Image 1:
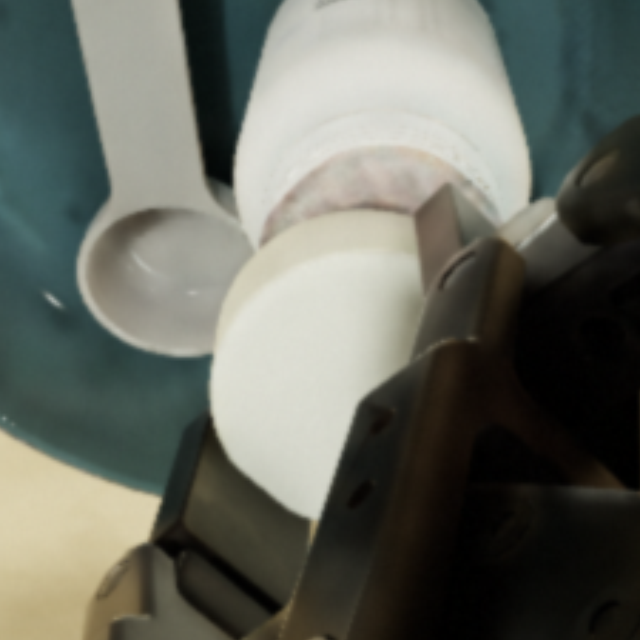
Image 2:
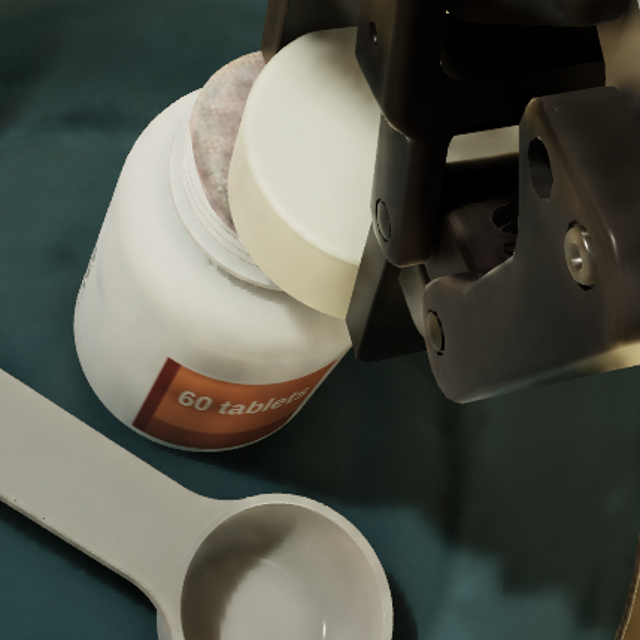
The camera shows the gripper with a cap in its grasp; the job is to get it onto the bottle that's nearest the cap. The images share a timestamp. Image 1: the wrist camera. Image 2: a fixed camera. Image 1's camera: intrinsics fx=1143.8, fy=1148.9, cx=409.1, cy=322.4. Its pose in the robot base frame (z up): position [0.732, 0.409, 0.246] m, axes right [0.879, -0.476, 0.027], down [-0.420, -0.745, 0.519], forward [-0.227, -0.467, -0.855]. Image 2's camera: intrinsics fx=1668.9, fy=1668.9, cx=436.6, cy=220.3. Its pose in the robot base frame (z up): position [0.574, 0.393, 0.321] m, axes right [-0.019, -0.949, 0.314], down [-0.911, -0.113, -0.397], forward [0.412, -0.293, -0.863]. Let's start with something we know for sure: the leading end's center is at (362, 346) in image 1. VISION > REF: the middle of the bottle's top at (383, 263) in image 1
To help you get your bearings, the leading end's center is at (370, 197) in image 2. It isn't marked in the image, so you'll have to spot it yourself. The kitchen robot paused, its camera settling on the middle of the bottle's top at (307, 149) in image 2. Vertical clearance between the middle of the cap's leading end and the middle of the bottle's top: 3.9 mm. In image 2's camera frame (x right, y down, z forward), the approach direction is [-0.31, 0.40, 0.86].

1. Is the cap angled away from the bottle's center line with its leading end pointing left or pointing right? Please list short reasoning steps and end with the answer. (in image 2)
Leading end at (370, 197)
10 mm back along its center line: (383, 163)
If it were straight, that would be at (388, 170)
The difference has a component of 5.5 px left
At about 6.5 px/mm, that's 5.5 / 6.5 = 0.8 mm
Its rear end leans asin(0.8 / 10) = 5° that way, so its leading end points right
Answer: right
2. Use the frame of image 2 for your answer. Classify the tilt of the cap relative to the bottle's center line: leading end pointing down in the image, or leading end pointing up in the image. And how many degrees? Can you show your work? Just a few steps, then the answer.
Leading end at (370, 197)
10 mm back along its center line: (383, 163)
If it were straight, that would be at (388, 170)
The difference has a component of 6.1 px up in the image
At about 6.01 px/mm, that's 6.1 / 6.01 = 1.0 mm
Its rear end leans asin(1.0 / 10) = 6° that way, so its leading end points down in the image
Answer: down, 6 degrees
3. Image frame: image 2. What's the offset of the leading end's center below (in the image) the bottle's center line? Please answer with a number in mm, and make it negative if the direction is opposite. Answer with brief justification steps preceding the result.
Leading end at (370, 197), bottle at (307, 149)
Gap along the axis ≈ 3.9 mm
Pushed straight on, it lands at (363, 207)
Its miss has a component of 50.3 px down in the image
Scale that way ≈ 5.74 px/mm
Offset = 50.3 / 5.74 = 8.8 mm
Answer: +8.8
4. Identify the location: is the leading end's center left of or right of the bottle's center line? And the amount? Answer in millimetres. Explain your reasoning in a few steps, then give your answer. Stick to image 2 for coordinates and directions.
Leading end at (370, 197), bottle at (307, 149)
Gap along the axis ≈ 3.9 mm
Pushed straight on, it lands at (363, 207)
Its miss has a component of 57.9 px right
Scale that way ≈ 6.24 px/mm
Offset = 57.9 / 6.24 = 9.3 mm
Answer: right, 9.3 mm
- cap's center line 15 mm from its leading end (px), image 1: (366, 391)
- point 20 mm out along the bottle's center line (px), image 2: (341, 89)
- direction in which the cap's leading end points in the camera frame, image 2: [-0.23, 0.50, 0.84]
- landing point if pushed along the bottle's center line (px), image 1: (362, 332)
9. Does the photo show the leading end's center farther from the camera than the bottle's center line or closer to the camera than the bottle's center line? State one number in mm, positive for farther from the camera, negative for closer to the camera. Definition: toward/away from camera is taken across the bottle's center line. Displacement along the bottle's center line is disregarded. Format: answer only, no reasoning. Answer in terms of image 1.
+12.3
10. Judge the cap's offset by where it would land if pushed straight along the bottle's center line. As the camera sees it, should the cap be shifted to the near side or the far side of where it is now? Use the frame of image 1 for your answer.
the near side
